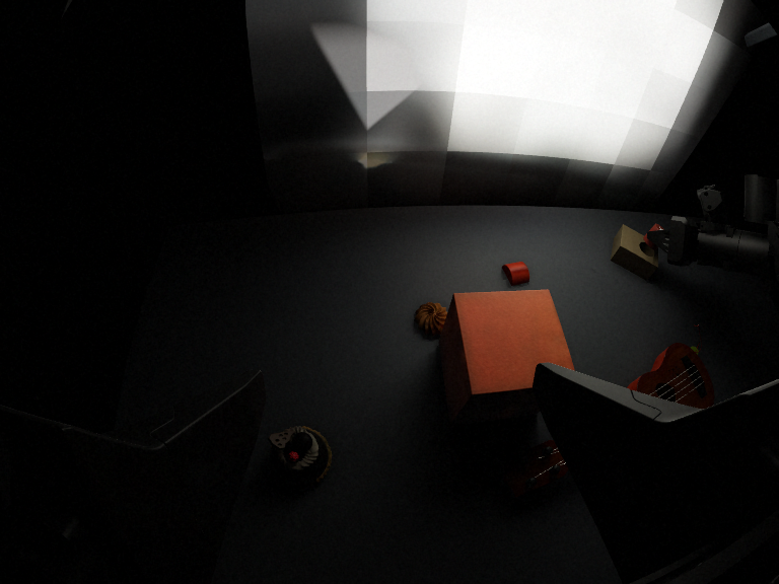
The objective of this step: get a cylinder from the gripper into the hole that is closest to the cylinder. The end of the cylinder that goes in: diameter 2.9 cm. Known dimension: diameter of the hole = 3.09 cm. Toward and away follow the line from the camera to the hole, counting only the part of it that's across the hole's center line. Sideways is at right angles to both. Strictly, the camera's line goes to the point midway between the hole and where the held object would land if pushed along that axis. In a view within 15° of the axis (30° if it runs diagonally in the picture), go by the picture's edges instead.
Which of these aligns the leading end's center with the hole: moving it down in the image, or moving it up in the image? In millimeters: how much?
down, 2 mm
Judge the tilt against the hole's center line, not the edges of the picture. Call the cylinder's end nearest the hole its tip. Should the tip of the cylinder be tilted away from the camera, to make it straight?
Yes
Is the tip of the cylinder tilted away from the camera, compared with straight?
No
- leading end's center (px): [649, 243]
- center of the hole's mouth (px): [647, 249]
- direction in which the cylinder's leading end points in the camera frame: [-0.28, 0.60, 0.75]
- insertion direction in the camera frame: [-0.03, 0.57, 0.82]
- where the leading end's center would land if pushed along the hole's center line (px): [646, 248]
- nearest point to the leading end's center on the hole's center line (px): [650, 244]
